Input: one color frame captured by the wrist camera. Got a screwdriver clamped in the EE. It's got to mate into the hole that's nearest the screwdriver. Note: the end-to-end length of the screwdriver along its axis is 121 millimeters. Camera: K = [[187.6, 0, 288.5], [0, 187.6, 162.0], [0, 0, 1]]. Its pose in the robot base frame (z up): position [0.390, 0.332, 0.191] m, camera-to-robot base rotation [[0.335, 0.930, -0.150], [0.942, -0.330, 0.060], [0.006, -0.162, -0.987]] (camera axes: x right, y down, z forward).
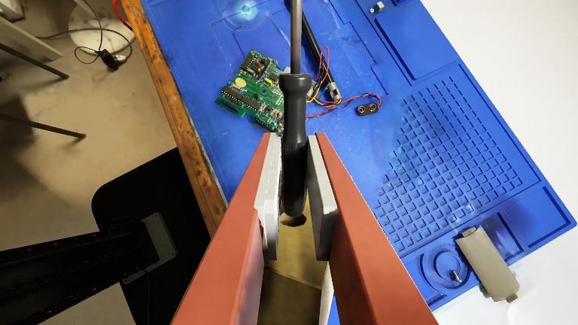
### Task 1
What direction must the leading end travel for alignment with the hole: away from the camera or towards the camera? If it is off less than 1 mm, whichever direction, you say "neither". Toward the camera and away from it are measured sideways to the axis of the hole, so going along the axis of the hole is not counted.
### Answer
Towards

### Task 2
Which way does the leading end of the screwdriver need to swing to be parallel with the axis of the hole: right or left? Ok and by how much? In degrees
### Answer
Left, 1 degree

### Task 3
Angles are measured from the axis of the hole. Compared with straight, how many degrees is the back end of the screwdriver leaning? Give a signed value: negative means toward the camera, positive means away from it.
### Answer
-14°

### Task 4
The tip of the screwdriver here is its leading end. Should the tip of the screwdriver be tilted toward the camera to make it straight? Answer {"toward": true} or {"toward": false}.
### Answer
{"toward": true}

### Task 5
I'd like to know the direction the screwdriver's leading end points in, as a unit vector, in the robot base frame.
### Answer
[0.73, -0.26, -0.63]

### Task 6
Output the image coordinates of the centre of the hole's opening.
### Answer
(292,218)

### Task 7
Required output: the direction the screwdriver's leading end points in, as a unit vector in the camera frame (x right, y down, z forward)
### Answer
[0.00, 0.87, 0.49]

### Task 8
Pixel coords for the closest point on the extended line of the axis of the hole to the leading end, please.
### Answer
(292,214)

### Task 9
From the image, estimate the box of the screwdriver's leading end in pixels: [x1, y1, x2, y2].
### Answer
[283, 204, 303, 219]

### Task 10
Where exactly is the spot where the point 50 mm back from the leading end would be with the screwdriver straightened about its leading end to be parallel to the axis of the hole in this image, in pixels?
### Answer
(297,100)

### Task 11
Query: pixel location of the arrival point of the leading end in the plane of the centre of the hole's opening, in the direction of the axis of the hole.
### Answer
(293,215)

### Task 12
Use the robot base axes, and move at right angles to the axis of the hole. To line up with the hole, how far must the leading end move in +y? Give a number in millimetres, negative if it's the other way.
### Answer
-1

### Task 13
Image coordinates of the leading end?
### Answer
(293,211)

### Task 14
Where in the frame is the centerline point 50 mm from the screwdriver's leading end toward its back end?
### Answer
(295,102)
